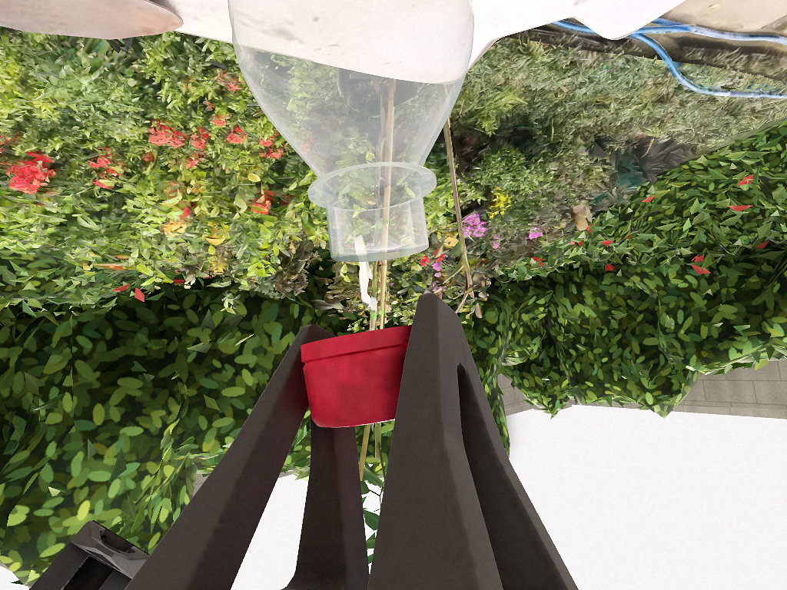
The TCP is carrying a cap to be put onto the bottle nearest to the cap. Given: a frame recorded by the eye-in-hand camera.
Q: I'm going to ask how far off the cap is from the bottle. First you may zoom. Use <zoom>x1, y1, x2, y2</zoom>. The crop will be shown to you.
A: <zoom>190, 120, 530, 460</zoom>
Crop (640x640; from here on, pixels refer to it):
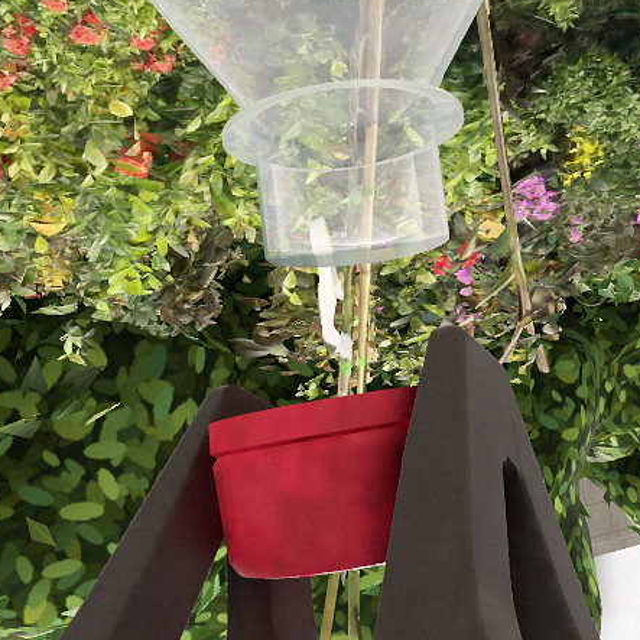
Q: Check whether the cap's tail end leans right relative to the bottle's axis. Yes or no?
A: yes
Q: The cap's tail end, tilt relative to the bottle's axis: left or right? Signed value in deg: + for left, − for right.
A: -2.7
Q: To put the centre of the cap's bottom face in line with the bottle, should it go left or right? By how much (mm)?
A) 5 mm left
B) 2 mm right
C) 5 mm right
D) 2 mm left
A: C
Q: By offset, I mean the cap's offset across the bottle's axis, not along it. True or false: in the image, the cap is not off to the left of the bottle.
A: False
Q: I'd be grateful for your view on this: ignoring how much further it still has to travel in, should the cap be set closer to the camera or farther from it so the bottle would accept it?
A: farther
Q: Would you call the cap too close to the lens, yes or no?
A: Yes
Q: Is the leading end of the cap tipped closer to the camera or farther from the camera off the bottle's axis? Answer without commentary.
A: farther
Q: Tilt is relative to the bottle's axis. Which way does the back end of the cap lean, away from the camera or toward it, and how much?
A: Toward the camera, 2.2 degrees.
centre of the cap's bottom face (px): (338, 404)
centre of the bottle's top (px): (357, 248)
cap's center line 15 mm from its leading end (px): (358, 527)
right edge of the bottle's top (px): (449, 238)
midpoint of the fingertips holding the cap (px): (351, 373)
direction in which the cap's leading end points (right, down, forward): [-0.17, -0.98, 0.13]
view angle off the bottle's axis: 79.1°
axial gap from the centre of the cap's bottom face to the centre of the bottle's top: 21 mm
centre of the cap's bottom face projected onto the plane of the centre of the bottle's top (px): (319, 240)
